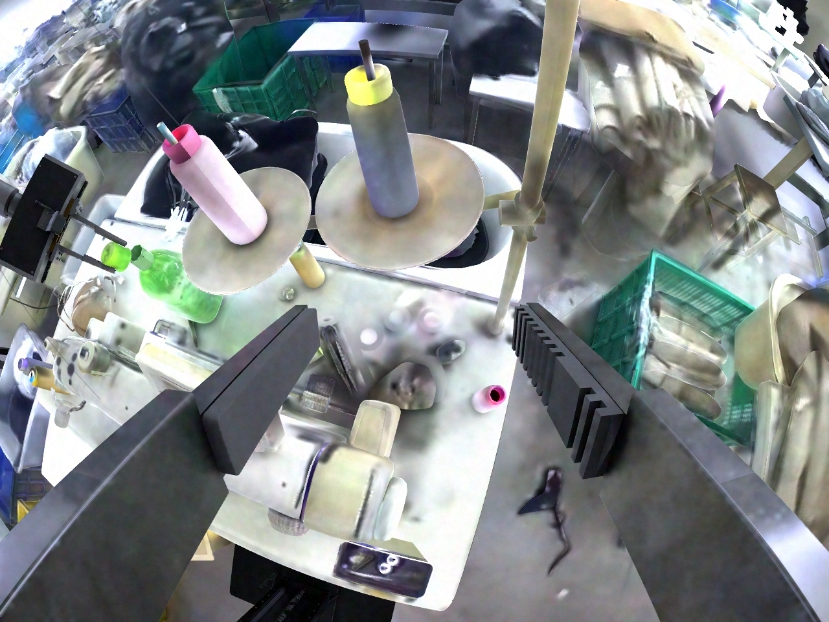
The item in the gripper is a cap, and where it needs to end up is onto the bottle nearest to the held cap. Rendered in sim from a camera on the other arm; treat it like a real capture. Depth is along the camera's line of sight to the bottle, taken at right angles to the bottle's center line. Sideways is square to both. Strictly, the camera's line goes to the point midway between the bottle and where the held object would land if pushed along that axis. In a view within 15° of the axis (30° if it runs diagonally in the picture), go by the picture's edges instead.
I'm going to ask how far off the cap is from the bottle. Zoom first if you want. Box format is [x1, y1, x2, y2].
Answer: [70, 210, 170, 310]
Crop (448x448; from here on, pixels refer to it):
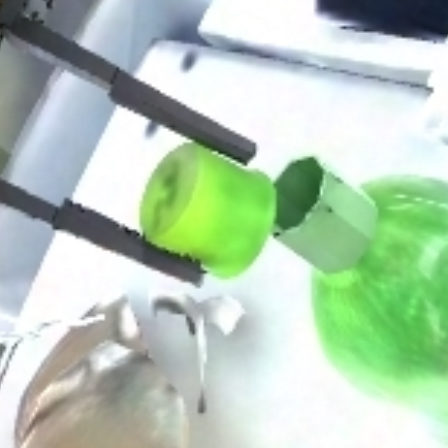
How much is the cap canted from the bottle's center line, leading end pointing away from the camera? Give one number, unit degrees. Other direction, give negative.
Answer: 0
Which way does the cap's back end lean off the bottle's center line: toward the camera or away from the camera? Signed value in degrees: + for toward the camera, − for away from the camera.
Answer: 0
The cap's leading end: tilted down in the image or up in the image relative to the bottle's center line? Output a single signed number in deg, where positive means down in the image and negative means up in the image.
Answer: -4
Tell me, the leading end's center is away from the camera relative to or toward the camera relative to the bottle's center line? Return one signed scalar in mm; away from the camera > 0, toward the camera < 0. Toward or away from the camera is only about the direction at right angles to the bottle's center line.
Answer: 11.5
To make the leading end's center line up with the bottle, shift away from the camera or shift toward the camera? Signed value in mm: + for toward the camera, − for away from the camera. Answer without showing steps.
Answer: 11.5
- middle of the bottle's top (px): [293, 194]
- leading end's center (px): [241, 225]
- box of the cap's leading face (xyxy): [205, 173, 278, 279]
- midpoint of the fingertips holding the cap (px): [224, 214]
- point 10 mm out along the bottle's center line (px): [275, 180]
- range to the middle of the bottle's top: 57.1 cm
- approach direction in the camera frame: [0.02, 0.32, 0.95]
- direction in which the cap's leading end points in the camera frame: [0.06, 0.26, 0.96]
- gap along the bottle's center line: 3.9 mm
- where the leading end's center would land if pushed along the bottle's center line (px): [248, 230]
